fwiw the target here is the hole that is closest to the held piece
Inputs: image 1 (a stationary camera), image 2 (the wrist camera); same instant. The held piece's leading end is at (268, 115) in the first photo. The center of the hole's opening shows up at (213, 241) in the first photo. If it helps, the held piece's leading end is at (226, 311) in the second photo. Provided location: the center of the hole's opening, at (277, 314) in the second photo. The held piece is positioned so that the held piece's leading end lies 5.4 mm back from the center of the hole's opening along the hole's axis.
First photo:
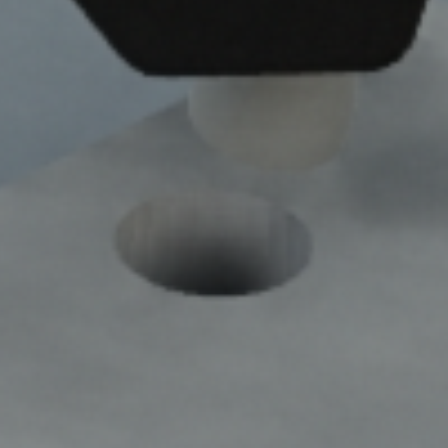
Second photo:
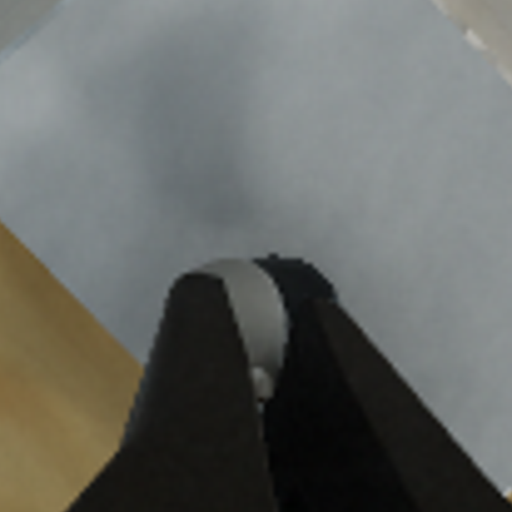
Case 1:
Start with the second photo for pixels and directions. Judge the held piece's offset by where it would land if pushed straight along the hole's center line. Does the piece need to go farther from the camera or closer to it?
Farther from the camera, by 2.7 mm.
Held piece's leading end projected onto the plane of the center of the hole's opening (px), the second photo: (230, 279)
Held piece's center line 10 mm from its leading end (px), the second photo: (246, 360)
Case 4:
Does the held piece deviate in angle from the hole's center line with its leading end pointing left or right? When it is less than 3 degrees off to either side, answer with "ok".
Left
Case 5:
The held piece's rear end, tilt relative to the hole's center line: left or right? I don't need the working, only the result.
Right
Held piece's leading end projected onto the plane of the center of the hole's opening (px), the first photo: (263, 202)
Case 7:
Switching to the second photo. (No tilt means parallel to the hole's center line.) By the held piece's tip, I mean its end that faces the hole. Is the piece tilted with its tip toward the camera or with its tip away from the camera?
It's tilted 8° with its tip away from the camera.
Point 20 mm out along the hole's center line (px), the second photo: (268, 447)
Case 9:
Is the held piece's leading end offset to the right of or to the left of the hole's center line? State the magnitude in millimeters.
Left, 4.1 mm
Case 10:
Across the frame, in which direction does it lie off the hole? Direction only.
left
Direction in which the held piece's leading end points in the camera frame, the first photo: [-0.18, 0.80, 0.57]
